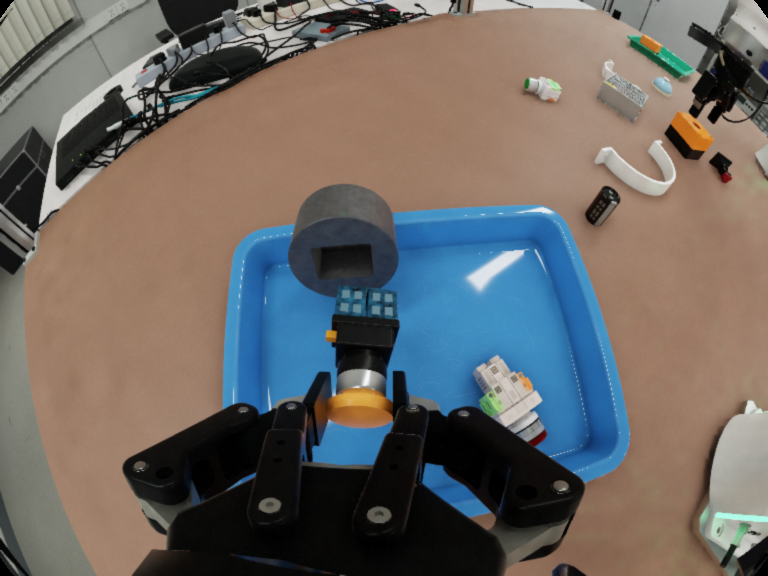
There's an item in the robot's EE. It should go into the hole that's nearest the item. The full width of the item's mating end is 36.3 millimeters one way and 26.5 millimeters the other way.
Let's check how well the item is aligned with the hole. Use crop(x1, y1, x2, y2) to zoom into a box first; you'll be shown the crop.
crop(190, 130, 480, 420)
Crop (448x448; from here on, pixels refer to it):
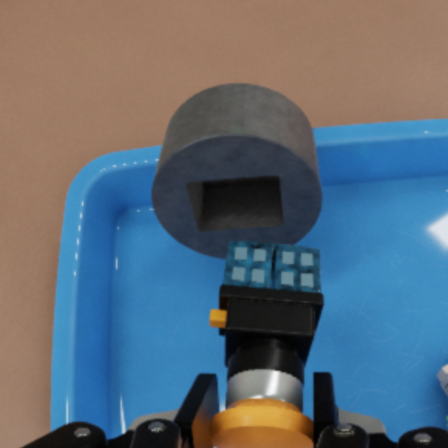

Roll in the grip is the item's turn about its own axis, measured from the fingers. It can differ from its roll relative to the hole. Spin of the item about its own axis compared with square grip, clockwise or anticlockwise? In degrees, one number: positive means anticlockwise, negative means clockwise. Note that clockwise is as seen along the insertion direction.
-9

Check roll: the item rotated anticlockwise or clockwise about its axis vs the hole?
Clockwise

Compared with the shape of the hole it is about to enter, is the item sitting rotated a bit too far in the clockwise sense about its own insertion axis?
Yes

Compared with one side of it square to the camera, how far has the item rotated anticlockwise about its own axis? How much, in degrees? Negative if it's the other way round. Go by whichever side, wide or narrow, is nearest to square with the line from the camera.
-3

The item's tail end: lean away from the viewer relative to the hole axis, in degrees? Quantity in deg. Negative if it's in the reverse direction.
0

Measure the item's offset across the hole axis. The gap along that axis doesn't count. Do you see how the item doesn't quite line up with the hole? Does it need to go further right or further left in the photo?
It needs to go further left.

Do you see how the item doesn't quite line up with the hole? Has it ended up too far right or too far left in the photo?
It's ended up too far right.
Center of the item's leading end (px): (272, 256)
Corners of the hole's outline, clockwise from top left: (185, 182), (279, 175), (283, 225), (198, 231)
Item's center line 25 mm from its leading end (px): (269, 307)
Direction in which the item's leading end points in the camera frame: [0.01, -0.74, 0.67]
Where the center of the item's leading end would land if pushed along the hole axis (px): (271, 204)
